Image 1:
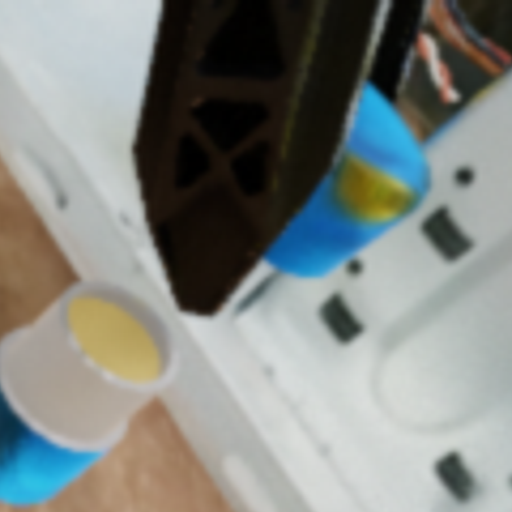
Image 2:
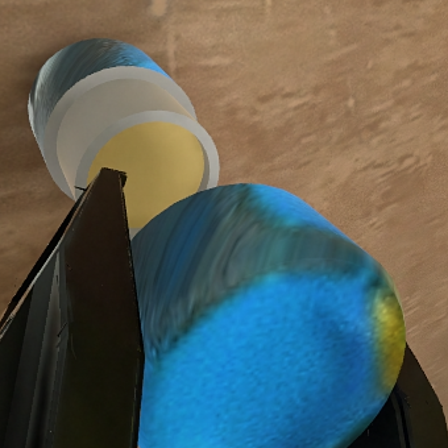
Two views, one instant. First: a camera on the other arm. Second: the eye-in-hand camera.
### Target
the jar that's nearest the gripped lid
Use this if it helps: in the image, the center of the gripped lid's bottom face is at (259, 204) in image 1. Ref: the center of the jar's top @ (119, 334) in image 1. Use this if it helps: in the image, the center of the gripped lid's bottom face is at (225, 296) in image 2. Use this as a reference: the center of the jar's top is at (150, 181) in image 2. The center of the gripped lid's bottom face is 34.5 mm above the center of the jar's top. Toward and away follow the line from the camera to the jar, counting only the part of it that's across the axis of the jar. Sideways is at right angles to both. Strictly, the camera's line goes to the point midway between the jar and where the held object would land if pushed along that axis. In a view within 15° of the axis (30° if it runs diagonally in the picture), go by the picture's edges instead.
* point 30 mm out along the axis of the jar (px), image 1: (238, 224)
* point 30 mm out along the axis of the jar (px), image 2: (216, 277)
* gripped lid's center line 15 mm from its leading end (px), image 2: (271, 364)
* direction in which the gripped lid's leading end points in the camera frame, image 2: [-0.37, -0.40, 0.84]
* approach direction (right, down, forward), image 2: [-0.43, -0.50, 0.75]
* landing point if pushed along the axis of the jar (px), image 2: (148, 180)
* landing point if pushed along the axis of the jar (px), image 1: (120, 333)
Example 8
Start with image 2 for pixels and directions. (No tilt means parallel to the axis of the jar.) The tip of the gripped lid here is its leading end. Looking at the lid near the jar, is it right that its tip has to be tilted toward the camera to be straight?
Yes
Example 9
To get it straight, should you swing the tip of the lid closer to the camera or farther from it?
closer
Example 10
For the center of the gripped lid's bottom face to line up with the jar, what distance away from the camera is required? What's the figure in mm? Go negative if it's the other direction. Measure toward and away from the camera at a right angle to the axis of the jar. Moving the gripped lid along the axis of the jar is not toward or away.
0
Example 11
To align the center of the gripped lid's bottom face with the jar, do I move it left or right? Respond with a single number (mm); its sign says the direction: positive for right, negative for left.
0
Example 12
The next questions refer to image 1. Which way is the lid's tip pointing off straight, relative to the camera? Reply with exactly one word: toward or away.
toward
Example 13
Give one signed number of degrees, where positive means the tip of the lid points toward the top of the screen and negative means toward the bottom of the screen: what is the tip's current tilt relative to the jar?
5
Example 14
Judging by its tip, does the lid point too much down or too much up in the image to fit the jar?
up
